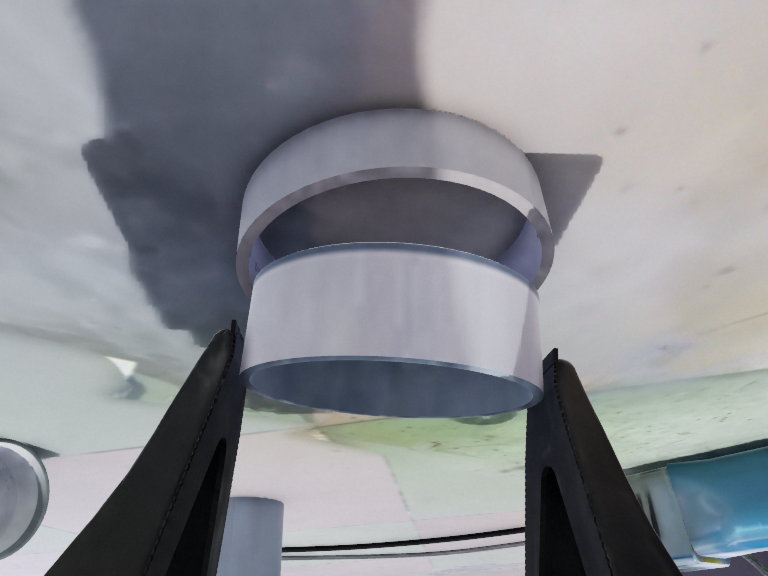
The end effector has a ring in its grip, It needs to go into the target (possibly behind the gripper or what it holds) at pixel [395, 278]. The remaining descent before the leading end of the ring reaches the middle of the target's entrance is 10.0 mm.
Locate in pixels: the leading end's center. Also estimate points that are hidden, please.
[395, 303]
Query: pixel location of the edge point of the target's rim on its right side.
[540, 268]
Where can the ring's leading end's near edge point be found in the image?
[387, 240]
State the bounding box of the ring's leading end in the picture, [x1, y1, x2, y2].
[253, 240, 538, 341]
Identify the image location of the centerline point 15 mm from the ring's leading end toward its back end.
[391, 371]
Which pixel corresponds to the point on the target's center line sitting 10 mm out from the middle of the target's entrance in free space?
[397, 315]
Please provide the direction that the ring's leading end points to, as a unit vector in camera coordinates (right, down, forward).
[0.06, -0.93, 0.37]
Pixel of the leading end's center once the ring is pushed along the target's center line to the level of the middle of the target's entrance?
[392, 265]
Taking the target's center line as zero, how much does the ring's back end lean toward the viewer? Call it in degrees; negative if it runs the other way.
-10
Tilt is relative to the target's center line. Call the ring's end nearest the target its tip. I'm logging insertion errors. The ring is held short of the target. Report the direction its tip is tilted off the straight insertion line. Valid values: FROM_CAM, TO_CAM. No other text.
TO_CAM
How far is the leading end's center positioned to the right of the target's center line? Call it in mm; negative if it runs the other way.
-0.5
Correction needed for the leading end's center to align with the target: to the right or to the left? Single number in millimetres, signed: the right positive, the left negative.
0.5
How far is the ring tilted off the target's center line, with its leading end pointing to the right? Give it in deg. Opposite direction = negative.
6
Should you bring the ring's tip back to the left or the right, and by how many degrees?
The left, 6°
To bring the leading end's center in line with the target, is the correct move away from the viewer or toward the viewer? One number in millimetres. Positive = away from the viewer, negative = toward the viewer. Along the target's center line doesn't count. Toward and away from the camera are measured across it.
5.6
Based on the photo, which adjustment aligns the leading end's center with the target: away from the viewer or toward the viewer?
Away
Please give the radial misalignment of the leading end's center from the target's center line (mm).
5.6 mm
